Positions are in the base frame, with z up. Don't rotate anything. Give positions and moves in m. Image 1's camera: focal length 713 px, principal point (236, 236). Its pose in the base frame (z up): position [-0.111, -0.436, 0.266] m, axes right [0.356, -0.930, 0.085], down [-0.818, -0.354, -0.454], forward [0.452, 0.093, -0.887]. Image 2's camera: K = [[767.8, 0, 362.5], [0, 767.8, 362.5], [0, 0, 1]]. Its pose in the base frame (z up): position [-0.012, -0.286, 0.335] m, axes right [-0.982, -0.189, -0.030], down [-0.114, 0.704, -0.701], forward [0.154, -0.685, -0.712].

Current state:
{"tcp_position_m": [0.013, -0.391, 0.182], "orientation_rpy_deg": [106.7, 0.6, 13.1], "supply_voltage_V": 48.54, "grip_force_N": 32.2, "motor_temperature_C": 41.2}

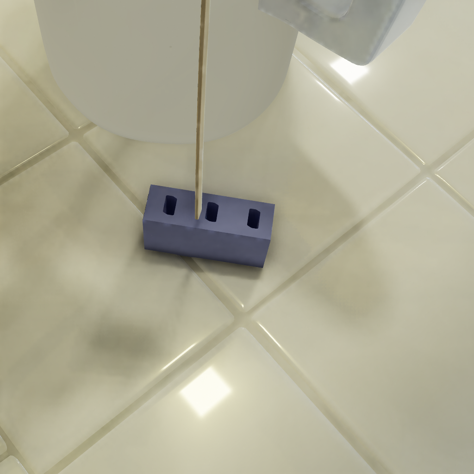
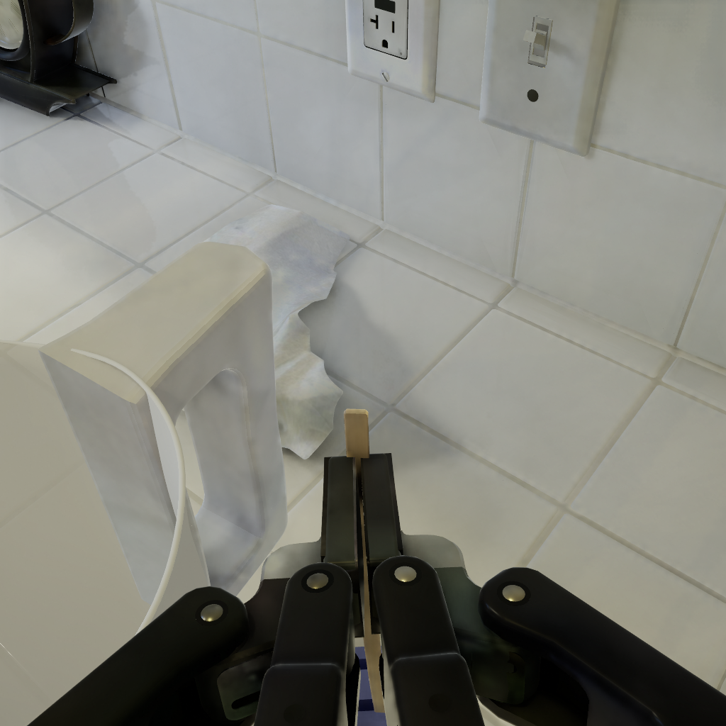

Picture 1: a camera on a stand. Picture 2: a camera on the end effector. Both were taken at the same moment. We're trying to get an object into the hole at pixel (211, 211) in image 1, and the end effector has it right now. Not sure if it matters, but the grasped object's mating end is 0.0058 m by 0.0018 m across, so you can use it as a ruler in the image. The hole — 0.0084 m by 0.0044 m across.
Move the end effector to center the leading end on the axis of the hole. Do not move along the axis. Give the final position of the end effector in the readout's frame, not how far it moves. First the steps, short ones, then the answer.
Now at [0.013, -0.391, 0.182]
Move by [0.006, -0.003, 0.000]
x: 0.013 + 0.006 = 0.019
y: -0.391 - 0.003 = -0.394
z: 0.182 + 0.000 = 0.182
So: [0.019, -0.394, 0.182]
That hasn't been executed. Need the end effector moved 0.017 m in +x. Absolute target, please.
[0.030, -0.391, 0.182]
